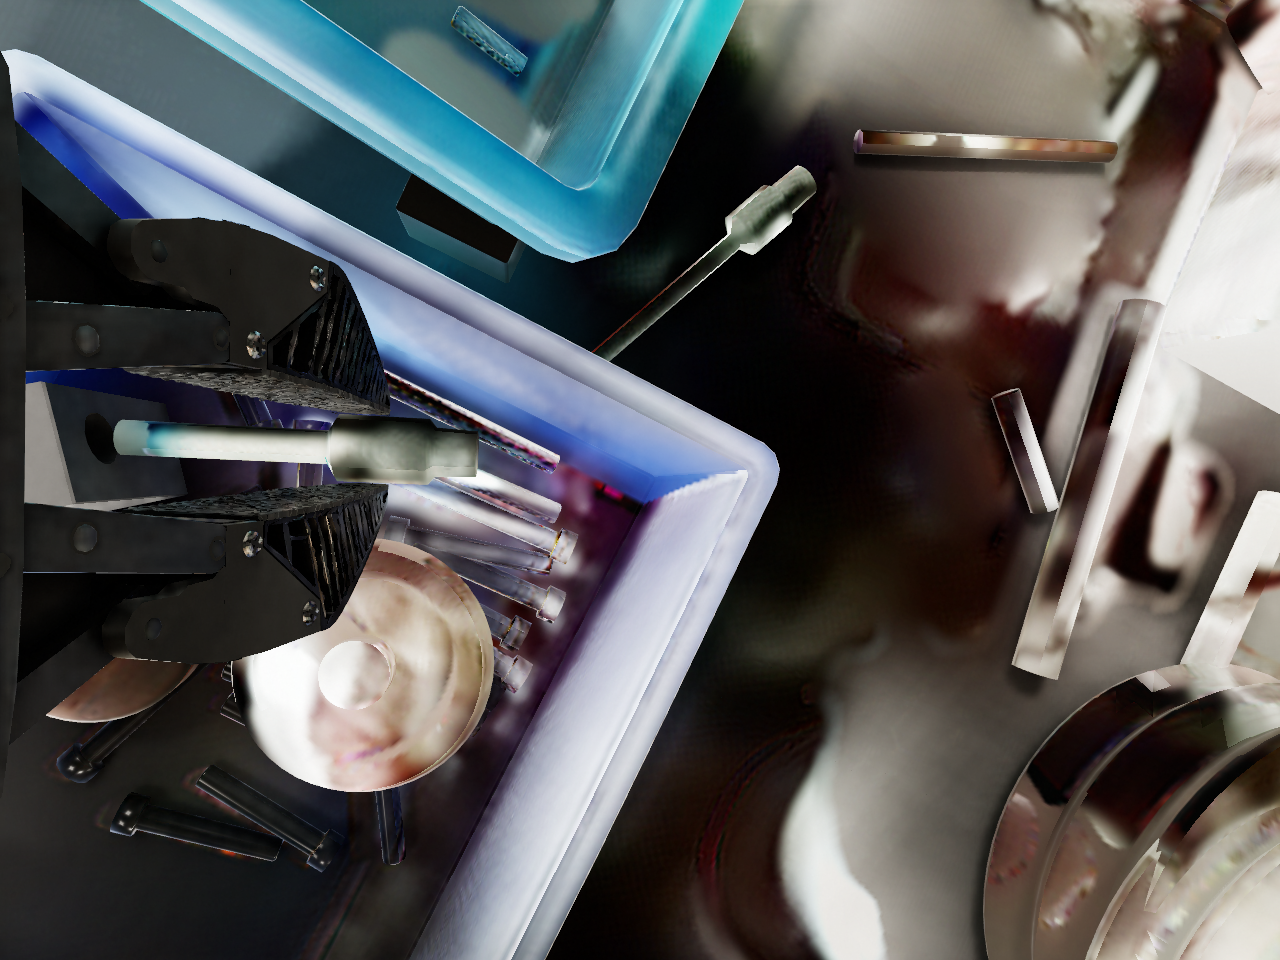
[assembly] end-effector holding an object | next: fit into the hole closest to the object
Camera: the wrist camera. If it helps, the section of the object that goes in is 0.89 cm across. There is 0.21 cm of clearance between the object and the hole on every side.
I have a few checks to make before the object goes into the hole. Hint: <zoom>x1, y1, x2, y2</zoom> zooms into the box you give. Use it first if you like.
<zoom>70, 330, 280, 540</zoom>
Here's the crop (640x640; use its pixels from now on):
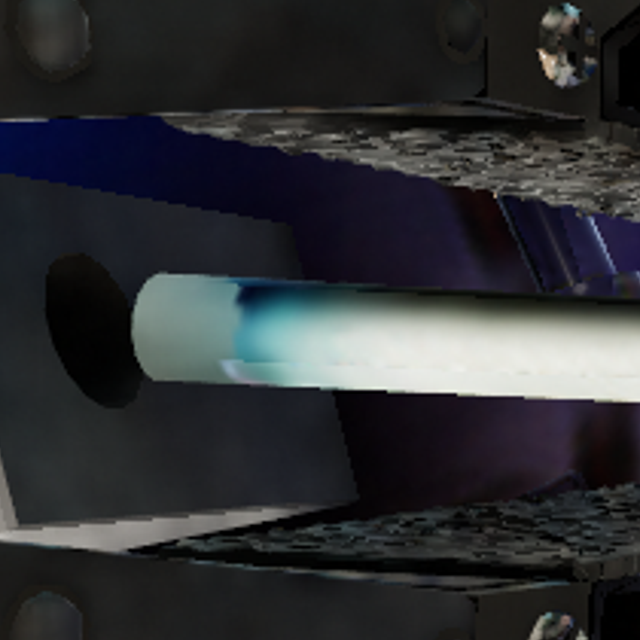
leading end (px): (161, 327)
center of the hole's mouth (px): (95, 330)
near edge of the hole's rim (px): (50, 339)
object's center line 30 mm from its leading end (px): (547, 345)
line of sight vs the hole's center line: 64°
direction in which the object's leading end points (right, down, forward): [-0.99, -0.04, -0.16]
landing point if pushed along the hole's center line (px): (111, 336)
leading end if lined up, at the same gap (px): (146, 320)
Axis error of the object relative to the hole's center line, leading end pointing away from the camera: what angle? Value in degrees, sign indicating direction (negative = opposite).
2
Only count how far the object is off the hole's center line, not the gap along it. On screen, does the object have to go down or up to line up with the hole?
Up
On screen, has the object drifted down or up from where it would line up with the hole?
Down
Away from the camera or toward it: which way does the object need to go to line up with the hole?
toward
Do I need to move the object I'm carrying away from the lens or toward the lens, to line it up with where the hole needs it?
I need to move it toward the lens.
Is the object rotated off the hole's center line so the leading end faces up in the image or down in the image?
up
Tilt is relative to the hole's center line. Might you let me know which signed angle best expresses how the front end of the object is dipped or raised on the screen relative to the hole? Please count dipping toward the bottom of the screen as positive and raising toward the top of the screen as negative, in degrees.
-15°
